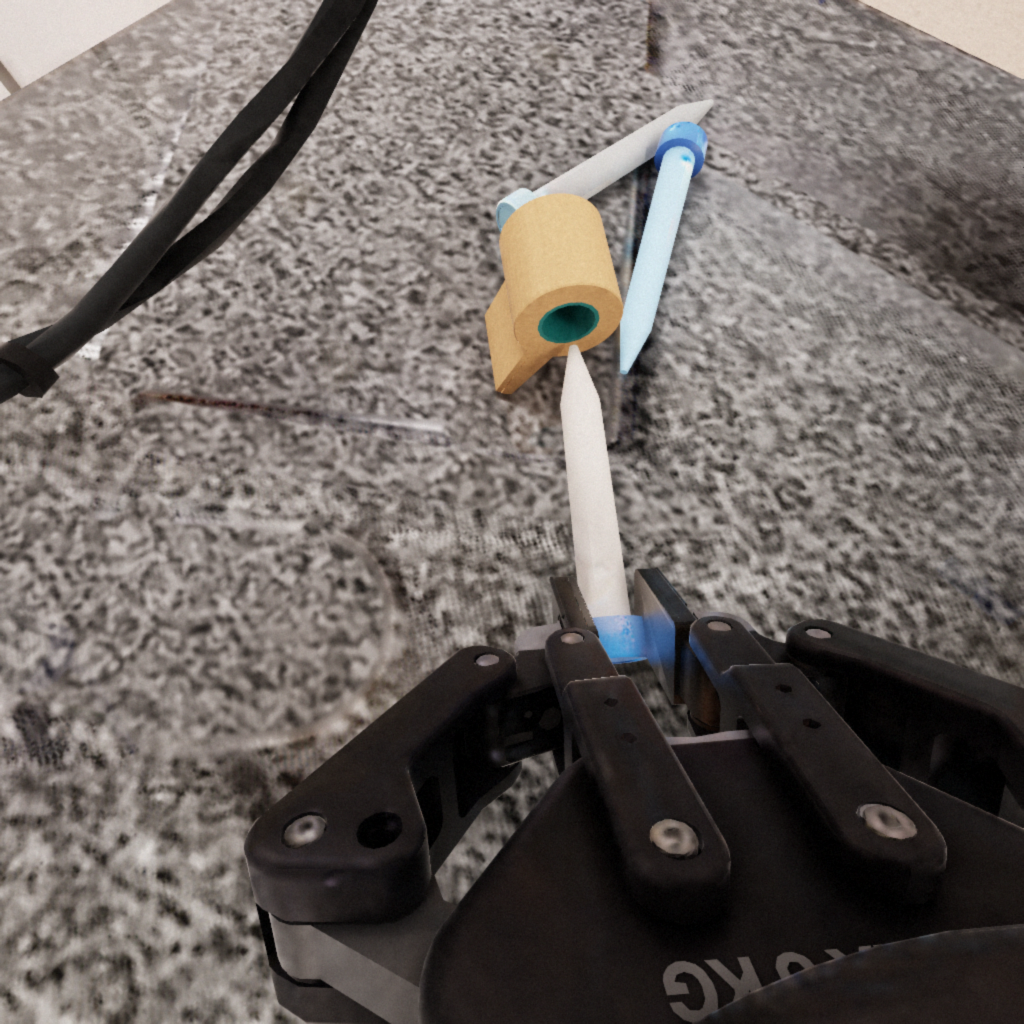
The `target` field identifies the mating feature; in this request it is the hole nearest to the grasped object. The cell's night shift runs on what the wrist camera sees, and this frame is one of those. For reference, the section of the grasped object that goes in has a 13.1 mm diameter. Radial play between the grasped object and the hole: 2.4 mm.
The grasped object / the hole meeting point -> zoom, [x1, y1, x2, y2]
[500, 250, 740, 490]
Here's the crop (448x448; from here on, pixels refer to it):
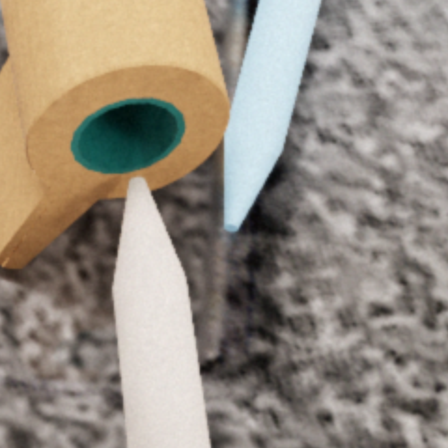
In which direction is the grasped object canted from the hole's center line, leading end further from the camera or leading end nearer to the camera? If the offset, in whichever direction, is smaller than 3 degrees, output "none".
none
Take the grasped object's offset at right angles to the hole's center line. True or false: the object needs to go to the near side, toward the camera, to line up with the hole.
True
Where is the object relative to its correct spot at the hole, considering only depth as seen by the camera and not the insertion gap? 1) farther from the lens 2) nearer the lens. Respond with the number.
1
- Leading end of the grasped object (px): [137, 181]
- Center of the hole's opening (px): [127, 137]
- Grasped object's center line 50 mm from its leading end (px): [166, 429]
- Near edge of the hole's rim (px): [121, 105]
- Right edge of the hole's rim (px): [178, 124]
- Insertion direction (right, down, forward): [-0.14, -0.93, 0.34]
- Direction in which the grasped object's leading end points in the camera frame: [-0.06, -0.94, 0.34]
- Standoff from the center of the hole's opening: 3.7 mm
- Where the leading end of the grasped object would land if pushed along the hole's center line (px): [133, 165]
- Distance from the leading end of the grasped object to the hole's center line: 8.4 mm
